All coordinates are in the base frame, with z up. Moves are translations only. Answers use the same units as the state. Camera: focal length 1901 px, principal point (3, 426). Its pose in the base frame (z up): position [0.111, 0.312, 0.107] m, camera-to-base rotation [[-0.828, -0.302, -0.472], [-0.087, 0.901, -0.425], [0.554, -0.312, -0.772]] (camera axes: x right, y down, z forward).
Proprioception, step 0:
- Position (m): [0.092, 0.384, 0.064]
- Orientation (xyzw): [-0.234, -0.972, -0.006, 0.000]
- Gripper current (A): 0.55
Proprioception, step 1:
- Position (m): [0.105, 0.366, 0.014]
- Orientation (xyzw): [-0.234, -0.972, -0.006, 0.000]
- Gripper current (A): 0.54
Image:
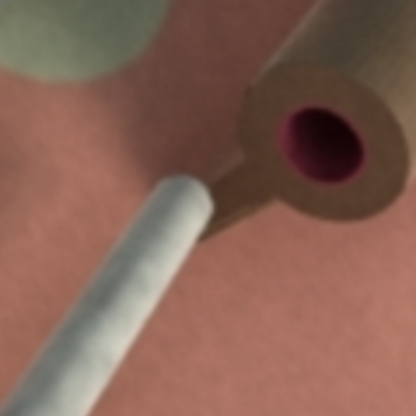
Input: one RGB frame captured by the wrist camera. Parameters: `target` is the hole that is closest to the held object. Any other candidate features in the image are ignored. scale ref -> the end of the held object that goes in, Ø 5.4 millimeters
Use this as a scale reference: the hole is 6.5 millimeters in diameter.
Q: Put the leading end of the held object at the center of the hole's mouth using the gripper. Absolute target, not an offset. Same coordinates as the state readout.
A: [0.098, 0.362, 0.021]
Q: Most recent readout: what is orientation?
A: [-0.234, -0.972, -0.006, 0.000]
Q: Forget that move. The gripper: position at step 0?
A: [0.092, 0.384, 0.064]
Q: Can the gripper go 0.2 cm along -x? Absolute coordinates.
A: [0.103, 0.366, 0.014]
